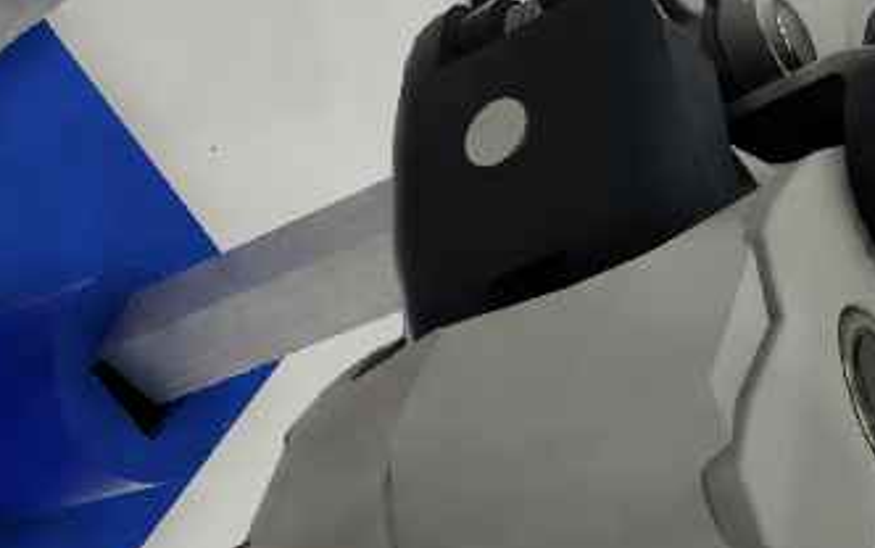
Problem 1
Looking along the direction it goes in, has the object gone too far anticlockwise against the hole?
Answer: Yes
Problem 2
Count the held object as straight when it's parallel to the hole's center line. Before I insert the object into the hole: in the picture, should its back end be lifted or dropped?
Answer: Dropped
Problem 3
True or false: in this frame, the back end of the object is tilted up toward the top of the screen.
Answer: True
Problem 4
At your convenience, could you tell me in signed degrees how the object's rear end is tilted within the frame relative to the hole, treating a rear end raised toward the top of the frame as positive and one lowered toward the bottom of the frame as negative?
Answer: +4°
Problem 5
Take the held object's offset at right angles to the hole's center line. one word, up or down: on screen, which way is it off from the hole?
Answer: up
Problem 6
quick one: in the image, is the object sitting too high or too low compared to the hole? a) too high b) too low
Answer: a
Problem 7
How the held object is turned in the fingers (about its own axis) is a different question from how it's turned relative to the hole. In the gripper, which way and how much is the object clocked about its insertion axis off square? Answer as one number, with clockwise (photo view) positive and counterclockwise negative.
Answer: -6°
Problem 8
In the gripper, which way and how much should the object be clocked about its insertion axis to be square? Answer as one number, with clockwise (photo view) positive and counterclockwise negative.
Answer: 6°
